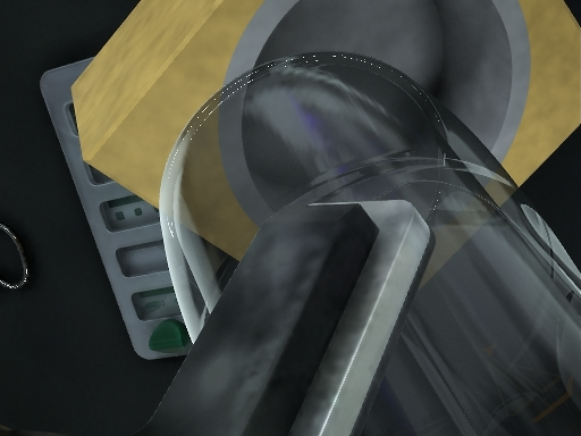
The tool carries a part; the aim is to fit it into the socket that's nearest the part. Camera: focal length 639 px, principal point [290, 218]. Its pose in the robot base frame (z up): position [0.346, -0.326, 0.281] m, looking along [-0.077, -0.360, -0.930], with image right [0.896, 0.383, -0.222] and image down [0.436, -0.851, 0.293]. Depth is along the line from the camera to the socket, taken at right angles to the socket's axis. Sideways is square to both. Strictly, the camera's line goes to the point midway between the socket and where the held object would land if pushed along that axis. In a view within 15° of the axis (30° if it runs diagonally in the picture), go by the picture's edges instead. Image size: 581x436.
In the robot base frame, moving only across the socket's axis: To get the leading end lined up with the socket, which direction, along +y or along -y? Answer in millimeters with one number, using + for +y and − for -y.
25.1
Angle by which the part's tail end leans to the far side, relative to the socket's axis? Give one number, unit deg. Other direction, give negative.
-2
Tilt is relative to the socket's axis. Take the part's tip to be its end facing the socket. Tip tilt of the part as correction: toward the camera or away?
As correction, the tip should be tilted 2° toward the camera.
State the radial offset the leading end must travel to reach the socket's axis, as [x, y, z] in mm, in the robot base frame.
[12.5, 25.1, -9.3]
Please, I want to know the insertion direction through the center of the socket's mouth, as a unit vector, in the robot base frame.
[-0.56, -0.03, -0.83]
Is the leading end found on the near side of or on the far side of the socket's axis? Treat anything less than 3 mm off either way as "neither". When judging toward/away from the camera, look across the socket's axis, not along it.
Near side
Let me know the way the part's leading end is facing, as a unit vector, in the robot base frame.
[-0.52, 0.04, -0.86]
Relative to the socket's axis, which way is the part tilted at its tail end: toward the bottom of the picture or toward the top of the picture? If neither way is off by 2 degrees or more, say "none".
Down
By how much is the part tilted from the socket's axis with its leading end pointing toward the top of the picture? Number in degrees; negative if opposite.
5
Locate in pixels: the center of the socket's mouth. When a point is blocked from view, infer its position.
[384, 114]
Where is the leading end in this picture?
[310, 196]
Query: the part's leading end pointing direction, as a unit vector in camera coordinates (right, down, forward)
[-0.26, -0.51, 0.82]
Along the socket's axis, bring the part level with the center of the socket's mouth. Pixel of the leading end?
[299, 184]
